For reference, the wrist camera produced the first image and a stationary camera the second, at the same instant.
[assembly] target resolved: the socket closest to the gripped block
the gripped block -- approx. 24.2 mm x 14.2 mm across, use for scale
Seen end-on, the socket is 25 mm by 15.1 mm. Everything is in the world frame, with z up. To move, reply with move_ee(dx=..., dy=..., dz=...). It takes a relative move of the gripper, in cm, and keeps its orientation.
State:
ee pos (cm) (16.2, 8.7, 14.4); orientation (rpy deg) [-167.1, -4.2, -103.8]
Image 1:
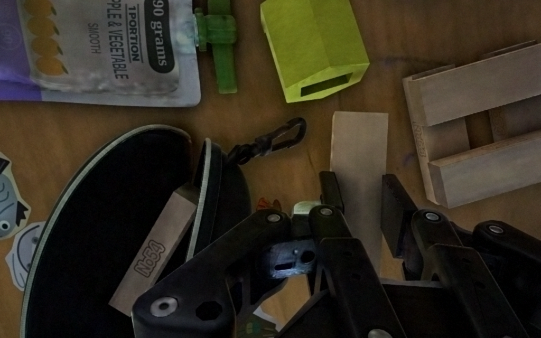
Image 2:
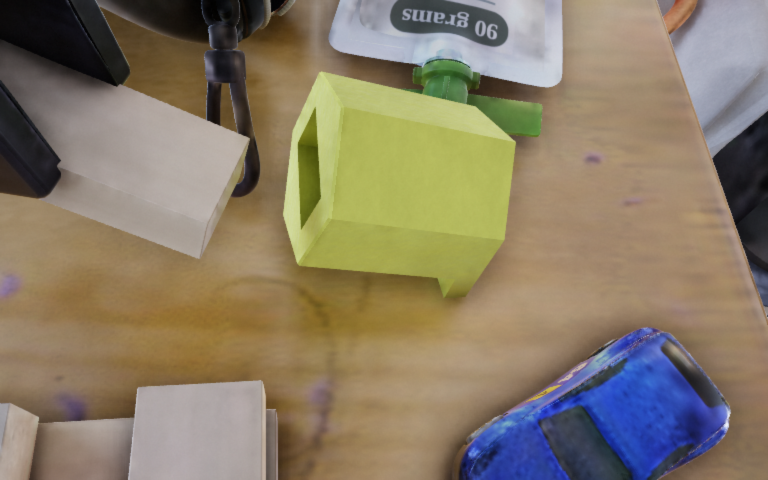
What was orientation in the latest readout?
[-167.1, -4.2, -103.8]
